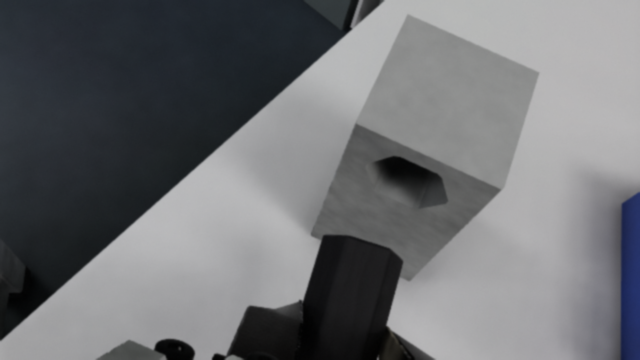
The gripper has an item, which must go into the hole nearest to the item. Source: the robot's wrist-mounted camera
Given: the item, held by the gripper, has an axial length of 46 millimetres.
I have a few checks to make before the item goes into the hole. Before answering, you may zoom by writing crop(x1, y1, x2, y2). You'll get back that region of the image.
crop(220, 70, 510, 360)
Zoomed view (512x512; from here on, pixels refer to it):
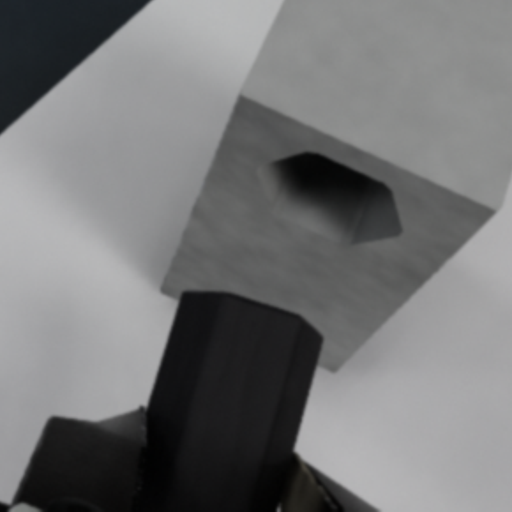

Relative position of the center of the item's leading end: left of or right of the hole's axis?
Left

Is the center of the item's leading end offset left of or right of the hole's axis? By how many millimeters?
4.2 mm left

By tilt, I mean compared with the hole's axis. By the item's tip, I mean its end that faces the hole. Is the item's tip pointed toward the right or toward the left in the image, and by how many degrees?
Toward the left, 6°

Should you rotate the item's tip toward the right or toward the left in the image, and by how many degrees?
Toward the right, 6°

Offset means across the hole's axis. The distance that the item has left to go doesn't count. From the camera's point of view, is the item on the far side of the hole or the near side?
The far side

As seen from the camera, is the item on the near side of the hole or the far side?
far

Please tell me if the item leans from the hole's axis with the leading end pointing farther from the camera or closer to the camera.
Closer

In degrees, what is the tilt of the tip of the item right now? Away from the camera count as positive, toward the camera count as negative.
-15°

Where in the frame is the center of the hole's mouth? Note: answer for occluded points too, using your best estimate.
(329, 201)

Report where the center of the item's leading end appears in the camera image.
(253, 310)

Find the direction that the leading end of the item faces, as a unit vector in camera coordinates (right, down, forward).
[0.29, -0.93, 0.24]

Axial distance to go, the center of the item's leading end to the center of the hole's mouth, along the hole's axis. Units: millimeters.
18.6 mm

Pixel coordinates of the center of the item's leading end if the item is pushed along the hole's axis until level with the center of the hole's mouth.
(295, 210)

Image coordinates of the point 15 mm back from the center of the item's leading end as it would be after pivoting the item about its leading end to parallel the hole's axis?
(216, 399)

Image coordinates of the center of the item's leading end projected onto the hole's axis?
(287, 304)
